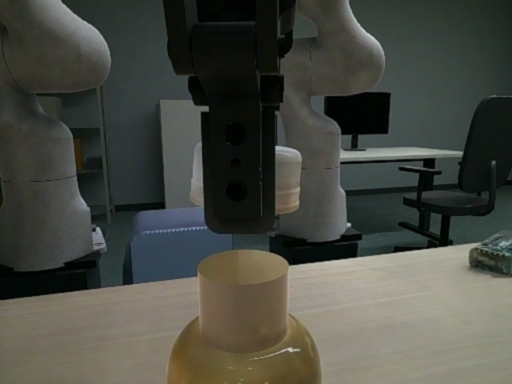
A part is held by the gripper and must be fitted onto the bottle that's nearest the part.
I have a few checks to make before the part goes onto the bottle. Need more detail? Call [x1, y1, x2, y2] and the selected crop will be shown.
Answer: [170, 160, 320, 310]
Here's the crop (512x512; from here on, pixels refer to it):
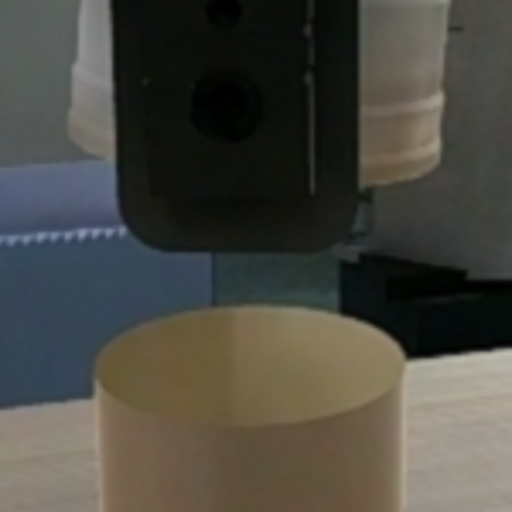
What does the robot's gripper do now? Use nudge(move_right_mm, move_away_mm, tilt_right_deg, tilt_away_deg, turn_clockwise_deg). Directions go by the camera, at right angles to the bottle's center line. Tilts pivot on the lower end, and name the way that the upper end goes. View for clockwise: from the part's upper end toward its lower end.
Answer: nudge(-0.8, -1.6, -5, 0, 0)
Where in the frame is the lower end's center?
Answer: (254, 141)
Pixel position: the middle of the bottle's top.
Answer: (250, 358)
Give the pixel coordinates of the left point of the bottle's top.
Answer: (93, 361)
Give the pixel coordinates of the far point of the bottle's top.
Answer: (250, 305)
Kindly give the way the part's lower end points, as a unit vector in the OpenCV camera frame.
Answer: [-0.08, 0.98, 0.18]
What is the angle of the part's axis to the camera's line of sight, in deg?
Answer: 78
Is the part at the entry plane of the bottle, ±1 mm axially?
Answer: no
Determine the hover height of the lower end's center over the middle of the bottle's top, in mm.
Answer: 24.8
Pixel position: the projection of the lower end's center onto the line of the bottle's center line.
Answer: (247, 145)
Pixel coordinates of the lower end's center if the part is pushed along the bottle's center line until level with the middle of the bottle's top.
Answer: (257, 352)
